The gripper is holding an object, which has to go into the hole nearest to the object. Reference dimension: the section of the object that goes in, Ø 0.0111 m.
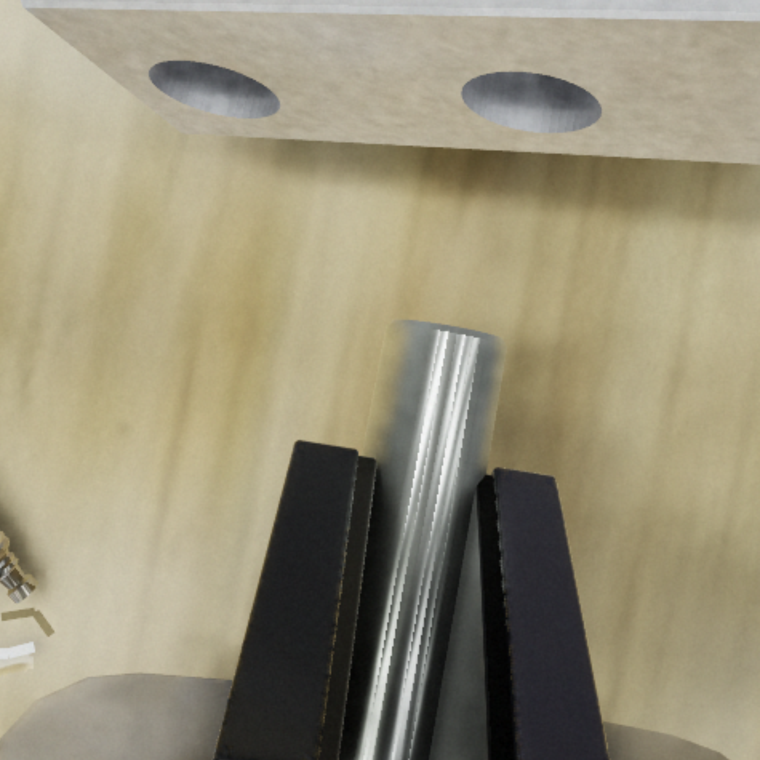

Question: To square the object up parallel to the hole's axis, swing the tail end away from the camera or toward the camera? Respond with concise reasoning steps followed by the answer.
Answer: If it were straight, the object would be seen about 79° from end-on
It's seen about 85° from end-on
Its tail end leans 85 - 79 = 6° away from the camera, so its leading end points toward the camera
Answer: Toward
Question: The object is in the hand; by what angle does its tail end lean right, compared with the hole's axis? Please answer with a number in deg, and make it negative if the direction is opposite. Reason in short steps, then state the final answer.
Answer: Leading end at (447,330)
30 mm back along its center line: (384,686)
If it were straight, that would be at (386,694)
The difference has a component of 3.6 px left
At about 12.2 px/mm, that's 3.6 / 12.2 = 0.3 mm
Its tail end leans asin(0.3 / 30) = 1° that way, so its leading end points right
Answer: -1
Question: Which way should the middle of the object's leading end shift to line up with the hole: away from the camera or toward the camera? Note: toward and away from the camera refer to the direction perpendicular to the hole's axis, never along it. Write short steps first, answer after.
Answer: Leading end at (447,330), hole at (531,104)
Gap along the axis ≈ 24.5 mm
Pushed straight in, it lands at (489,85)
Its miss has a component of 11.5 px toward the camera
Scale that way ≈ 4.19 px/mm
Offset = 11.5 / 4.19 = 2.7 mm
Answer: Away
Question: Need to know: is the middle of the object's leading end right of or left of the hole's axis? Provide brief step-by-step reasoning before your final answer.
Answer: Leading end at (447,330), hole at (531,104)
Gap along the axis ≈ 24.5 mm
Pushed straight in, it lands at (489,85)
Its miss has a component of 44.3 px left
Scale that way ≈ 10.06 px/mm
Offset = 44.3 / 10.06 = 4.4 mm
Answer: Left
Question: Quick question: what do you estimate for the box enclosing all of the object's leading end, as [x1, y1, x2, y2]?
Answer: [387, 318, 508, 341]
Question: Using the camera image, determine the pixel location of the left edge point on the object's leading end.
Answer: (387,319)
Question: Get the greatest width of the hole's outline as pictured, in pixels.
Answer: 142 px
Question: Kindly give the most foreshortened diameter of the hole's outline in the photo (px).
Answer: 58 px
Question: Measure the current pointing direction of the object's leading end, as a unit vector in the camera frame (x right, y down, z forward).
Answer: [0.16, -0.96, 0.22]
